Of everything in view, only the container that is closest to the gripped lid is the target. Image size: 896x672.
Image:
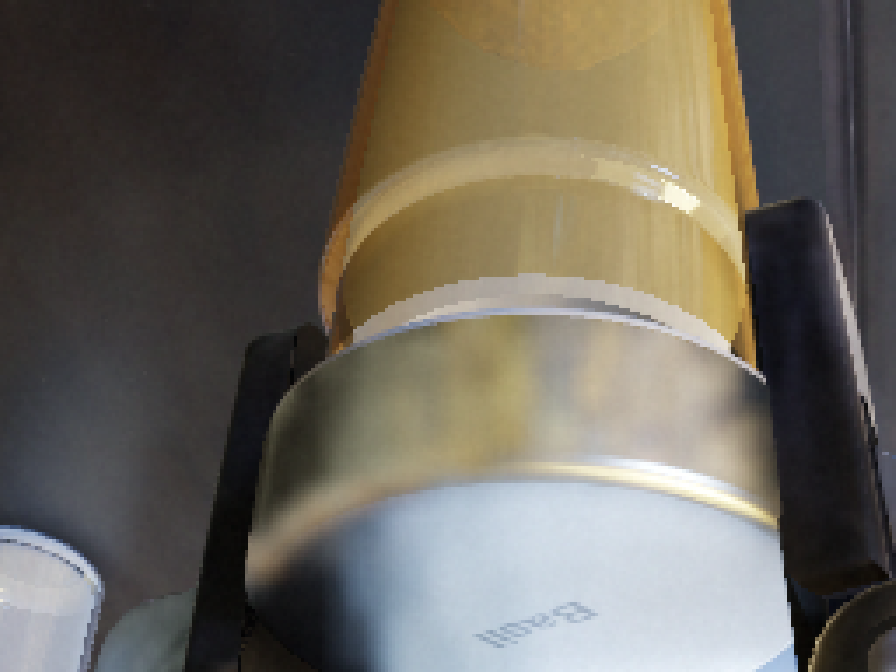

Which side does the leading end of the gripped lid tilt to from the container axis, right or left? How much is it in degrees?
1° left
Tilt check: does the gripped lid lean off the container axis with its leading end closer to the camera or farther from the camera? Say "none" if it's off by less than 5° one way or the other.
none
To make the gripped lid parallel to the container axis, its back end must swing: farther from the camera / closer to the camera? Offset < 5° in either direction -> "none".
none
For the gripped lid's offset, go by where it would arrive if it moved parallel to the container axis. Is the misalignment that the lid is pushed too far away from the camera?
No
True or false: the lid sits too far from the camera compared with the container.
False
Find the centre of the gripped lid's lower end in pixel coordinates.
(535, 477)
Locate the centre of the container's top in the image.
(542, 329)
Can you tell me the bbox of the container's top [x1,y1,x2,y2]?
[322, 163, 763, 456]
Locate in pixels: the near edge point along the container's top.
(549, 161)
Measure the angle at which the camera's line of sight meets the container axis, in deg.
49
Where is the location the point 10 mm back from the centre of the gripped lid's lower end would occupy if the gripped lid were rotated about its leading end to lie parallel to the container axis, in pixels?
(532, 584)
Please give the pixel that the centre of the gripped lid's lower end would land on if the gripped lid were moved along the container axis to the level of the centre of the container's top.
(540, 303)
